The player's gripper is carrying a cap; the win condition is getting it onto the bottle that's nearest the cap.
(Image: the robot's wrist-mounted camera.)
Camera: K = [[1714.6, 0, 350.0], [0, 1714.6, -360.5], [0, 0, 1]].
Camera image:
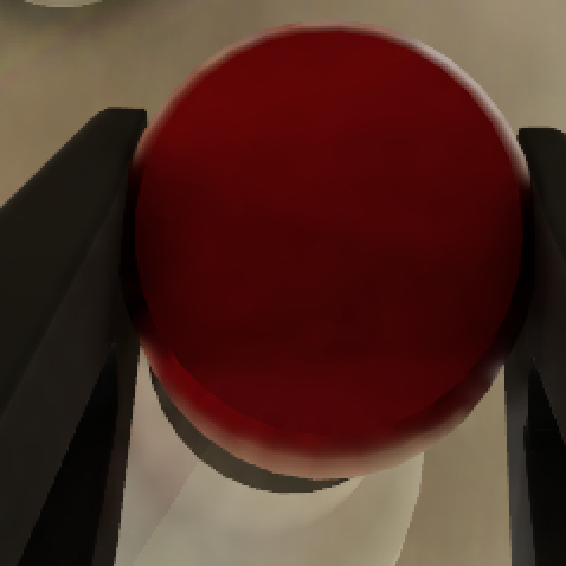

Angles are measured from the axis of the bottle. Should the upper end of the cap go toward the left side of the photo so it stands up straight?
No
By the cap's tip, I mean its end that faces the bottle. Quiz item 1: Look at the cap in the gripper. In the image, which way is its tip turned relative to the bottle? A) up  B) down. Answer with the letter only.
A
